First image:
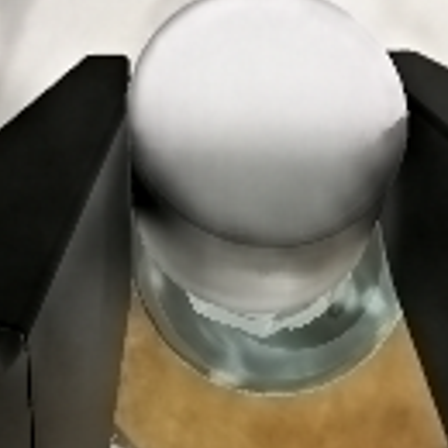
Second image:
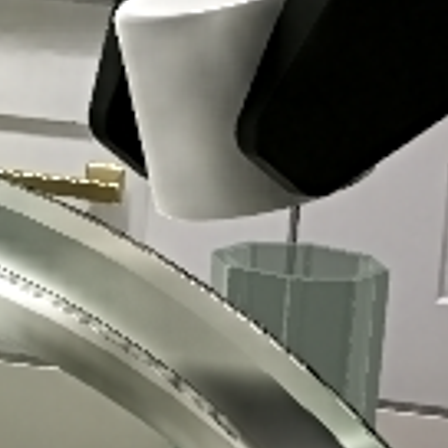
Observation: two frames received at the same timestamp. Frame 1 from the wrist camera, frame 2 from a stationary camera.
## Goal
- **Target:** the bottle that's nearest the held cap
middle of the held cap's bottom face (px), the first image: (252, 191)
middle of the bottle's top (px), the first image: (255, 242)
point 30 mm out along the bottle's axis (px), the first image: (233, 237)
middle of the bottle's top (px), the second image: (300, 260)
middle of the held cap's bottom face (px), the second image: (267, 185)
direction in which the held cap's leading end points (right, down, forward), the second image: [0.23, 0.95, 0.21]
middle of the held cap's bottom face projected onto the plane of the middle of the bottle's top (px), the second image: (261, 262)
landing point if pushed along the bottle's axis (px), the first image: (256, 195)
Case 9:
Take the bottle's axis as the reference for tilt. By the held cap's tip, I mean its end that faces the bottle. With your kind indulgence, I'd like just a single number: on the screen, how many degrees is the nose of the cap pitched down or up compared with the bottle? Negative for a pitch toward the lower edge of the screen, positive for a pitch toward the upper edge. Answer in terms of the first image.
-16°
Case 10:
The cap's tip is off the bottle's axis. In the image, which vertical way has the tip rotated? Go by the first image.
Down
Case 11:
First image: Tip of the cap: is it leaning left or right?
Left.
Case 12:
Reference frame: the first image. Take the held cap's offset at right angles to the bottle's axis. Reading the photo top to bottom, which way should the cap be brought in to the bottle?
Toward the bottom
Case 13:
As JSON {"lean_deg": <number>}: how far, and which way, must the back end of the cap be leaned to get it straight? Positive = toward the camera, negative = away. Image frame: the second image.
{"lean_deg": -4}
